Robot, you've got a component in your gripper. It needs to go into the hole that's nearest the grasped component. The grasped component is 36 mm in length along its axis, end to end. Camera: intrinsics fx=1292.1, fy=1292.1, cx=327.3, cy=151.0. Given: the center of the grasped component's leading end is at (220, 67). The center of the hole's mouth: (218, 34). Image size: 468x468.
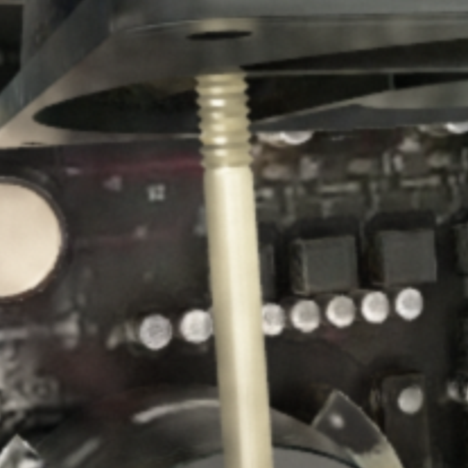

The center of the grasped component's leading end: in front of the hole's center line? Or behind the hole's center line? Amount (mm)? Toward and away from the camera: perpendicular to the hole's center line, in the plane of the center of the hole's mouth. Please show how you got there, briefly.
Leading end at (220, 67), hole at (218, 34)
Gap along the axis ≈ 1.9 mm
Pushed straight in, it lands at (217, 38)
Its miss has a component of 3.1 px away from the viewer
Scale that way ≈ 1.8 px/mm
Offset = 3.1 / 1.8 = 1.7 mm
So: 1.7 mm behind

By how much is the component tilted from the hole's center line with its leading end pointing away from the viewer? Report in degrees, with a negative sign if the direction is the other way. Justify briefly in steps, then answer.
If it were straight, the component would be seen about 85° from end-on
It's seen about 88° from end-on
Its rear end leans 88 - 85 = 3° away from the viewer, so its leading end points toward the viewer
So: -3

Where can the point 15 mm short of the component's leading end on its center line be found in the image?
(236, 296)

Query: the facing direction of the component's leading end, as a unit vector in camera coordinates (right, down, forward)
[-0.07, -1.00, -0.04]

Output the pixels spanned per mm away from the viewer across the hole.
1.8

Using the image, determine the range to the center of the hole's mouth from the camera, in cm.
8.3 cm

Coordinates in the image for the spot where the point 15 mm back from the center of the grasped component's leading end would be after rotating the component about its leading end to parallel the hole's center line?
(237, 297)

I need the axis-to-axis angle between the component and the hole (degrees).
3
